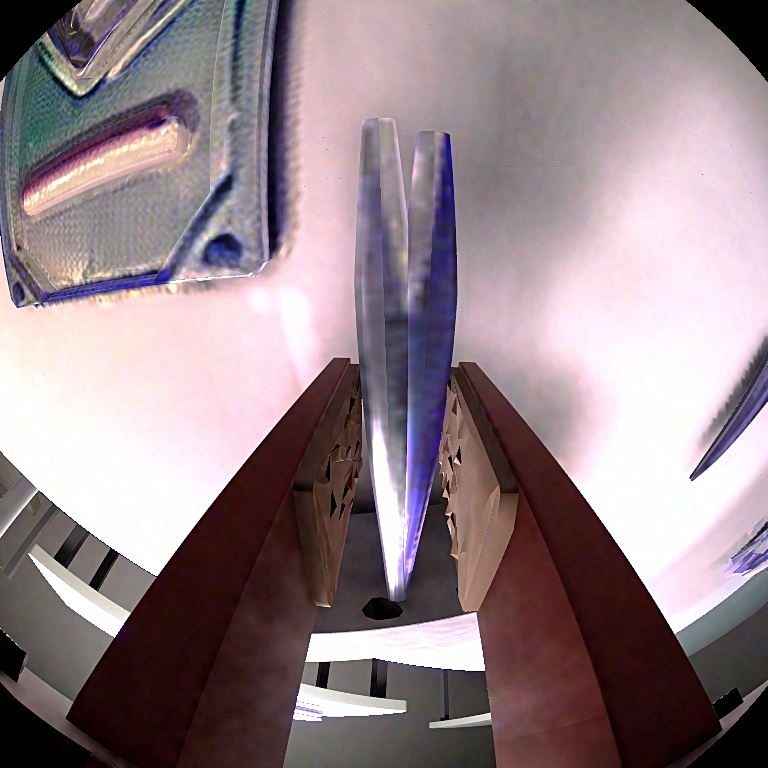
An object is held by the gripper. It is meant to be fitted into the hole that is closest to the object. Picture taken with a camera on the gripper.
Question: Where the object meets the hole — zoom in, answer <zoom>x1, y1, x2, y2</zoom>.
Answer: <zoom>320, 530, 450, 660</zoom>
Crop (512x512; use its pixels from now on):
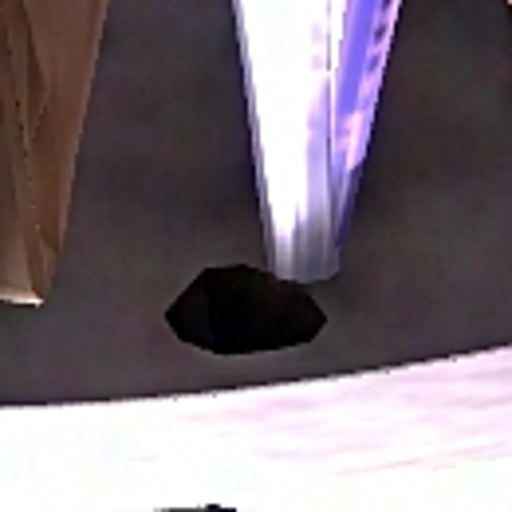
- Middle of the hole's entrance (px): [243, 308]
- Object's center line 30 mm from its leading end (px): [312, 59]
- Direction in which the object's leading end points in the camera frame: [0.01, 0.91, 0.41]
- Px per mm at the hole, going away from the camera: 10.3
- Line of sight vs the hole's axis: 23 deg
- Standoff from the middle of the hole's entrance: 0.1 mm
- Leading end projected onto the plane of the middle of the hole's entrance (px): [304, 268]
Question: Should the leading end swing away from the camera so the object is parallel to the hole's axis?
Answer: Yes
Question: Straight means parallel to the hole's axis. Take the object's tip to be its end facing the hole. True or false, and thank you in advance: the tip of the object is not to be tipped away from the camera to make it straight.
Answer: False
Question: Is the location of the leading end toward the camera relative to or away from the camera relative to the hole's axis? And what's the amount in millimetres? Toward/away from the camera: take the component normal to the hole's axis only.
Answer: Away, 3.9 mm
